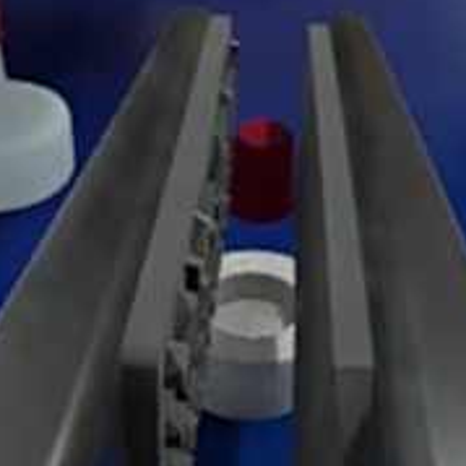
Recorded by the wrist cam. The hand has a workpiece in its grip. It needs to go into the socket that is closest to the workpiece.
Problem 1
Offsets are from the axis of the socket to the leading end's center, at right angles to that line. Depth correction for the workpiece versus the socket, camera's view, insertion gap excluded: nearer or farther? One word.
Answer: farther
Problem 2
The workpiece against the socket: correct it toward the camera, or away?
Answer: away
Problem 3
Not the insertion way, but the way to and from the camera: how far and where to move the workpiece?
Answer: 6.4 mm farther from the camera
